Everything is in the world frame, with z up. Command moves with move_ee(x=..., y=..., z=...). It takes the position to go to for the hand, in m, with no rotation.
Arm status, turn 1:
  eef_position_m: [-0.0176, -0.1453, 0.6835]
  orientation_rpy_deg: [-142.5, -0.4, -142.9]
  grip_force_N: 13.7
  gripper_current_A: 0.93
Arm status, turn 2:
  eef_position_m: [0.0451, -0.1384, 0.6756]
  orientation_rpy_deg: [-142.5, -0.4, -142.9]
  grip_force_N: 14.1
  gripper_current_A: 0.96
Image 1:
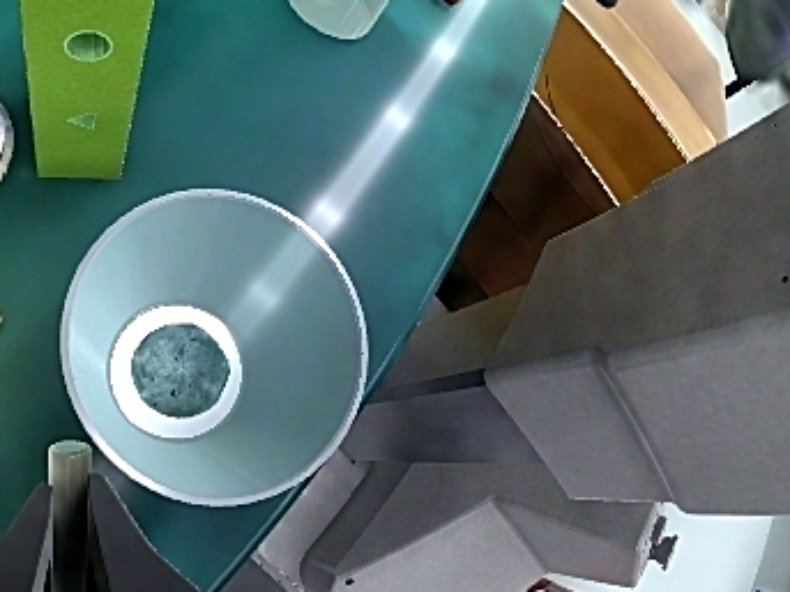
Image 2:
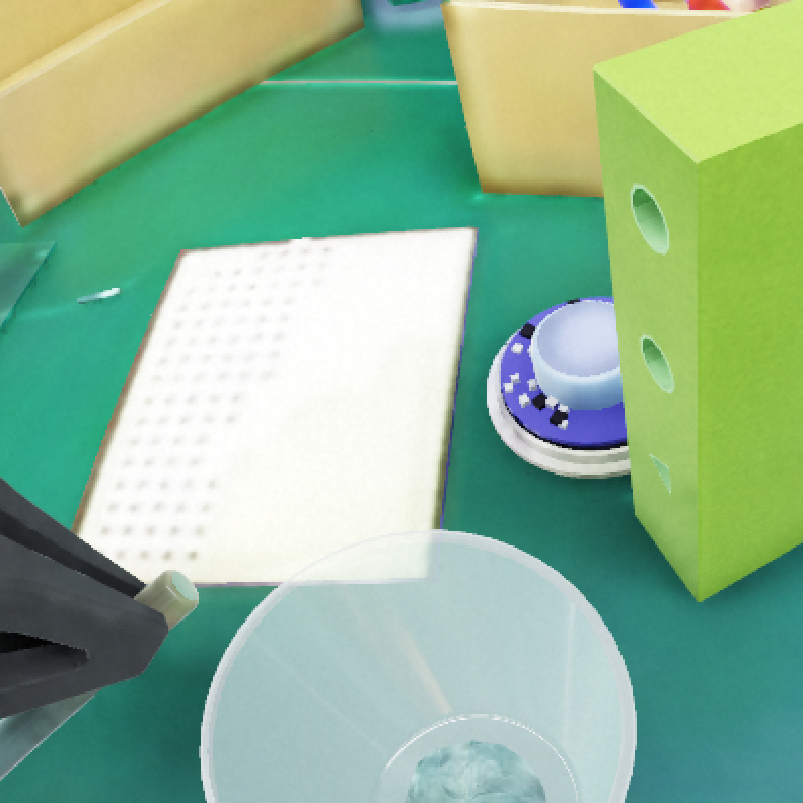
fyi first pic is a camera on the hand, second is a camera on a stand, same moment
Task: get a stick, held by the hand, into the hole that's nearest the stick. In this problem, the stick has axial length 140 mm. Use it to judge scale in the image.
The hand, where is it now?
[0.0451, -0.1384, 0.6756]

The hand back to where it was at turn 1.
move_ee(x=-0.0176, y=-0.1453, z=0.6835)

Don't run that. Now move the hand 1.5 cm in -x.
move_ee(x=0.0301, y=-0.1384, z=0.6756)
